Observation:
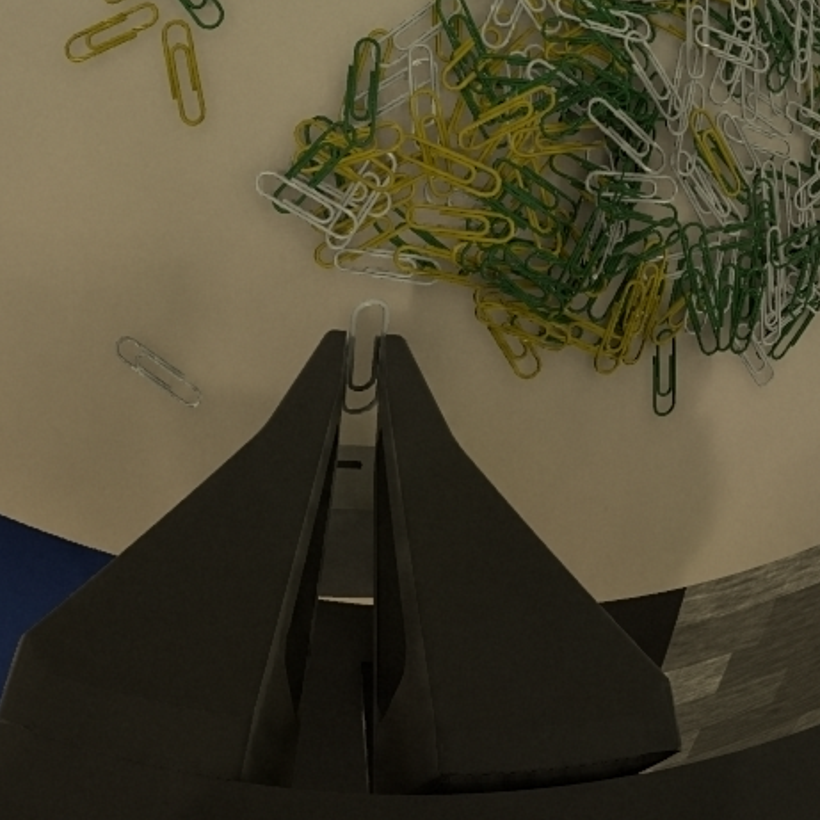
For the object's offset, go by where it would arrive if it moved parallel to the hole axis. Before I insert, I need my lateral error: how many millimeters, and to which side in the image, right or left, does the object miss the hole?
3.1 mm, right
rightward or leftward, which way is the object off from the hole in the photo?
rightward
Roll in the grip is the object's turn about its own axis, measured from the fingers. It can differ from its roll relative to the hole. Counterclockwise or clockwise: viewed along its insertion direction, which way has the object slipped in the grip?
It has slipped counterclockwise in the grip.
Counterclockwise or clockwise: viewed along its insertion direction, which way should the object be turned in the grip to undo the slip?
It should be turned clockwise in the grip.
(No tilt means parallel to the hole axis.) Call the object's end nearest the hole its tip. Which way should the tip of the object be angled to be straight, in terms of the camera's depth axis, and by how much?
Toward the camera, 9.8°
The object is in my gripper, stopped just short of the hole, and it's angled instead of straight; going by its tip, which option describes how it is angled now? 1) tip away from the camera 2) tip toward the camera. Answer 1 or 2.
1
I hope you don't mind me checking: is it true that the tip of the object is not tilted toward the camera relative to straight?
Yes
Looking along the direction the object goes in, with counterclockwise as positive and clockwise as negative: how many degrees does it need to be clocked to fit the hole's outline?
-17.7°
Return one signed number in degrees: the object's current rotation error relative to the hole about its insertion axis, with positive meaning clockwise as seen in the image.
-17.7
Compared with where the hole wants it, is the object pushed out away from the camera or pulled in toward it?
Pulled in
